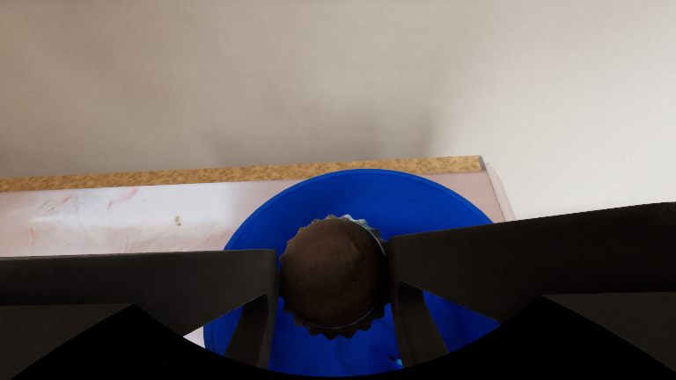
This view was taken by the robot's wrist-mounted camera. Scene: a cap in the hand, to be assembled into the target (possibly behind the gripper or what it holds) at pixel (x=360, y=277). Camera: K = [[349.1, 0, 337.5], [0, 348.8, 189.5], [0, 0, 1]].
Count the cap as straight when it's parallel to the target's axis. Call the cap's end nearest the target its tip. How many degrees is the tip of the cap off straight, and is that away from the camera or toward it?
18°, away from the camera

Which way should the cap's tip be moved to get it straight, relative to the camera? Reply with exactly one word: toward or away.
toward

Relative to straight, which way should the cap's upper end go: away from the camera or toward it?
Its upper end should go away from the camera.

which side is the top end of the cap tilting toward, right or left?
left

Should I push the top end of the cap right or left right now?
Right

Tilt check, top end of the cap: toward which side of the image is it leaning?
Left

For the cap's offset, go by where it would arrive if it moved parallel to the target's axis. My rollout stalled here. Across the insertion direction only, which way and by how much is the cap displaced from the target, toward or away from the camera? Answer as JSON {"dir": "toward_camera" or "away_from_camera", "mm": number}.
{"dir": "toward_camera", "mm": 3.9}

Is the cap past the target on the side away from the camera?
No

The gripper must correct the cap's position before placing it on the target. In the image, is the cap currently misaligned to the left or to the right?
To the left

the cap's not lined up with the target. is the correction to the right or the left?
to the right

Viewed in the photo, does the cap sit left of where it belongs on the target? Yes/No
Yes
